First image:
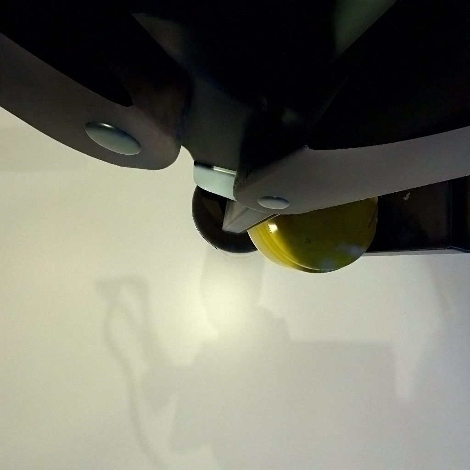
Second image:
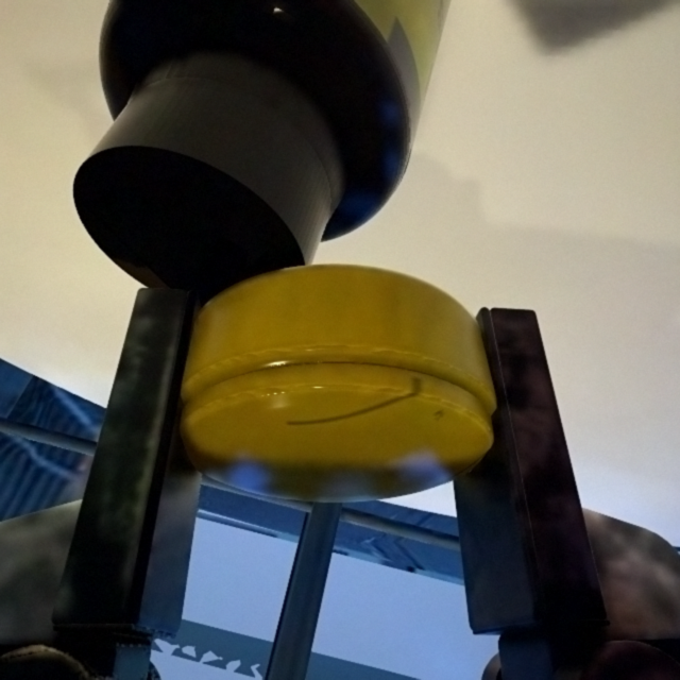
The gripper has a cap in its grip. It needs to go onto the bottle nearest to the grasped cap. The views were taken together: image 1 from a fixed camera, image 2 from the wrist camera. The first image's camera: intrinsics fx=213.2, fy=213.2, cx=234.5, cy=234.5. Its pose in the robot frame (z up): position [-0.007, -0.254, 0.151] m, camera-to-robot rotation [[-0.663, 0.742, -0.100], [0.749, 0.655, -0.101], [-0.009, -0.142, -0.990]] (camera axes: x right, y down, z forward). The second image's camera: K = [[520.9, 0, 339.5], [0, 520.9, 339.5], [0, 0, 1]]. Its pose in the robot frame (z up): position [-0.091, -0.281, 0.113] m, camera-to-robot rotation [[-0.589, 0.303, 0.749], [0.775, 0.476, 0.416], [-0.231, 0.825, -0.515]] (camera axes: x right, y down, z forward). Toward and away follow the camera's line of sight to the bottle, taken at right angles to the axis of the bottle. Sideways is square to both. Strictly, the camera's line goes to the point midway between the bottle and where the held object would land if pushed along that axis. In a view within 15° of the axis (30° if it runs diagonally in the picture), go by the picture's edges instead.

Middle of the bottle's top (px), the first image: (240, 185)
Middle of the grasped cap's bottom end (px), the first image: (298, 213)
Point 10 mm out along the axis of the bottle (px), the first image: (241, 174)
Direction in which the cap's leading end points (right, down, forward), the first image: [-0.23, 0.12, 0.97]
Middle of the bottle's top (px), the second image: (192, 248)
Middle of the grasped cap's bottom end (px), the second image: (335, 357)
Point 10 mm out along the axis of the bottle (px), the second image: (161, 307)
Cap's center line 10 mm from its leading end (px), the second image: (335, 423)
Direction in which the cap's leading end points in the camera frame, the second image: [0.00, -0.85, 0.53]
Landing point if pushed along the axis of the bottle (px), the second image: (344, 323)
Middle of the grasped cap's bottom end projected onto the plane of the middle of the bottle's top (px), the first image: (293, 216)
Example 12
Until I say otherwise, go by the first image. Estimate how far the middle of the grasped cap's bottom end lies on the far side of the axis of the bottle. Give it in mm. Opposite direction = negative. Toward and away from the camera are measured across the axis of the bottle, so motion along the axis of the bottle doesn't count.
-2.6
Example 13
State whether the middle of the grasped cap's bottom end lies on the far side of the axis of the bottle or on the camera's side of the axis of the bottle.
Camera's side
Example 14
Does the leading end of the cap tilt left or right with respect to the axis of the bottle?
Left
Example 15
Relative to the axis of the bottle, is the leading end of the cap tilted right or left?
Left
